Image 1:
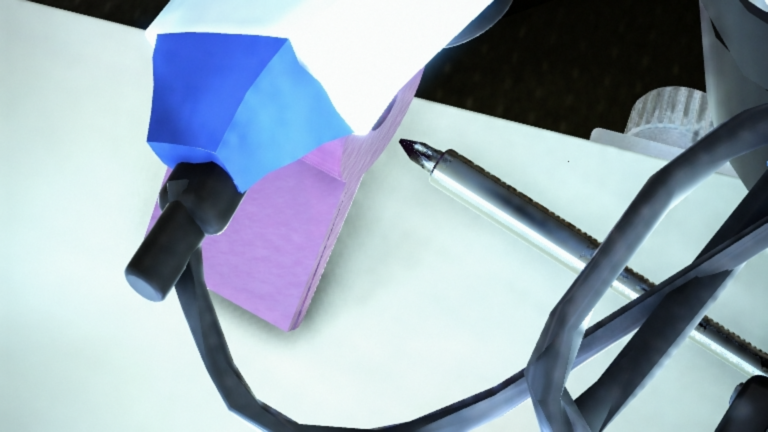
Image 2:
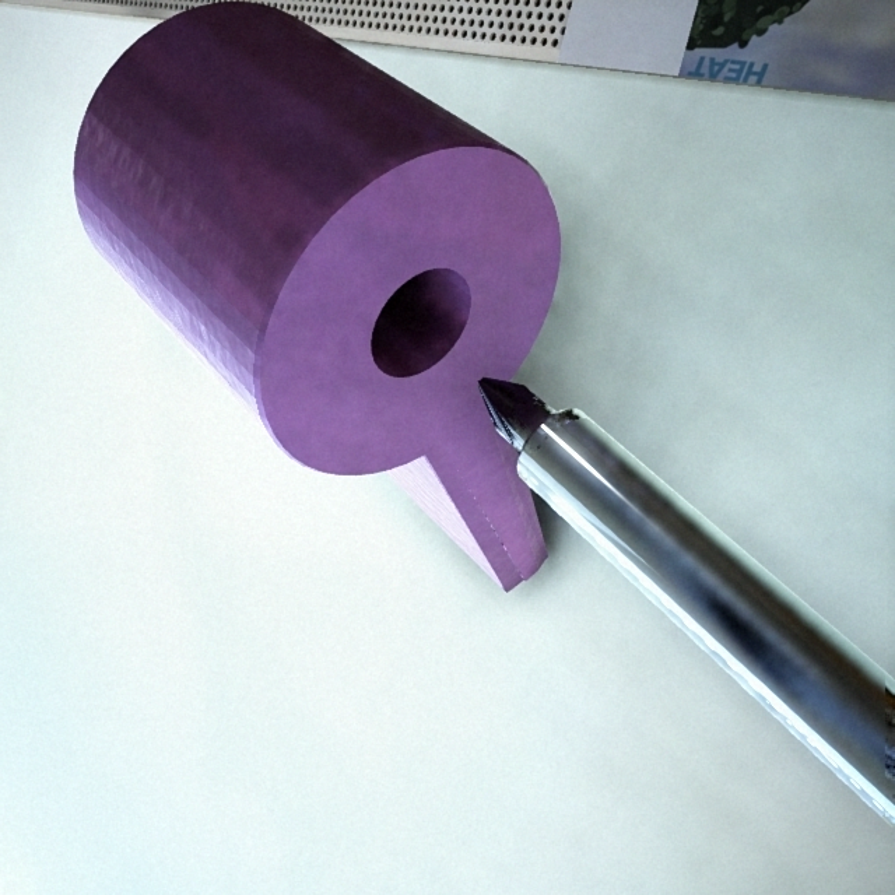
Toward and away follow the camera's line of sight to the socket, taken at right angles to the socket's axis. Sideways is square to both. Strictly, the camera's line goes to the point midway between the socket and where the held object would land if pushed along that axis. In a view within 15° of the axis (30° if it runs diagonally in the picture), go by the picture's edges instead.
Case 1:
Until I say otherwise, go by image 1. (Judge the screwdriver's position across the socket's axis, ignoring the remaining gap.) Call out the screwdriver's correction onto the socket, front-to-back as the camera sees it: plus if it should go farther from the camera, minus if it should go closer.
-3.5 mm
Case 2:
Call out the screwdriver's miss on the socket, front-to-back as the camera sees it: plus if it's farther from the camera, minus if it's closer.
+3.5 mm
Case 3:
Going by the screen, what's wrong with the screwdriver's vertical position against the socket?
It's low
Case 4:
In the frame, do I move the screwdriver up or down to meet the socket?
up
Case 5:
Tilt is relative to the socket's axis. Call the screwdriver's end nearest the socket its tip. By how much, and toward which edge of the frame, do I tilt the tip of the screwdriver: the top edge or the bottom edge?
5° toward the bottom edge
